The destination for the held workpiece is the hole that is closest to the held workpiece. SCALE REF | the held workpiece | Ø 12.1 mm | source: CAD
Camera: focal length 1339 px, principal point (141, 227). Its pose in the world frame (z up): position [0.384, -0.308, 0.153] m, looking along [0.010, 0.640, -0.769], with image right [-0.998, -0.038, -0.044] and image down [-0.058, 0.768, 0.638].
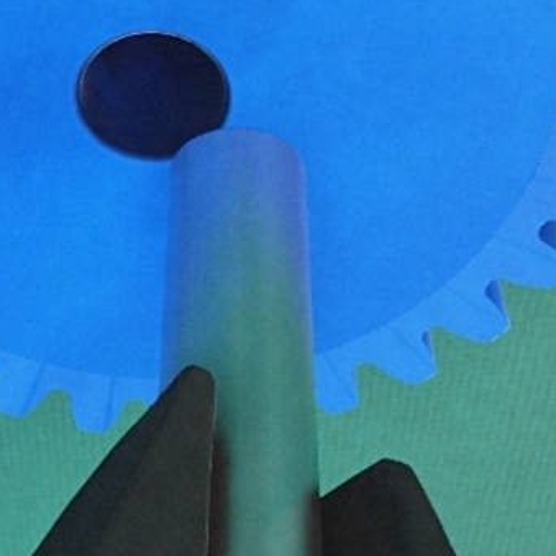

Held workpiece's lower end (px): (236, 173)
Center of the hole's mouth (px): (152, 98)
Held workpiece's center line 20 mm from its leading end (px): (236, 358)
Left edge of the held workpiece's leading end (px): (168, 171)
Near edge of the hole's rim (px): (152, 35)
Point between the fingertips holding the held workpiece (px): (233, 524)
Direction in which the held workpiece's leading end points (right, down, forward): [0.05, -0.76, 0.65]
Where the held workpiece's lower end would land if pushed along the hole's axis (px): (235, 100)
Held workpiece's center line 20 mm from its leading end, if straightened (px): (239, 330)
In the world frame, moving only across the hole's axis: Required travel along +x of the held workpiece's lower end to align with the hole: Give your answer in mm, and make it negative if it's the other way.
8
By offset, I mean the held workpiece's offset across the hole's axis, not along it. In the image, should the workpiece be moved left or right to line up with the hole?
Left
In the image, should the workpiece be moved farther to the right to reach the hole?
No
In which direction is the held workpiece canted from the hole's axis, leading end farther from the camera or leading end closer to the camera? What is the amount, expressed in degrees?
9 deg closer
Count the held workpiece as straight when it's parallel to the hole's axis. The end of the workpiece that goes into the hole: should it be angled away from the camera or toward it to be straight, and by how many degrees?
Away from the camera, 9°
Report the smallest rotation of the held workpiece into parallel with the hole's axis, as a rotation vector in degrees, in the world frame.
[9, 0, 0]
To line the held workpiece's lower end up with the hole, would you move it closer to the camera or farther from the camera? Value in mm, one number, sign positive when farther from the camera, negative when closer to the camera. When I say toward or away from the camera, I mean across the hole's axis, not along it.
0
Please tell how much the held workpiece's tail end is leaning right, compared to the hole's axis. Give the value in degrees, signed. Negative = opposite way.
0
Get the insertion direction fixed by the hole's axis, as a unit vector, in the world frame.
[0.00, 0.00, -1.00]
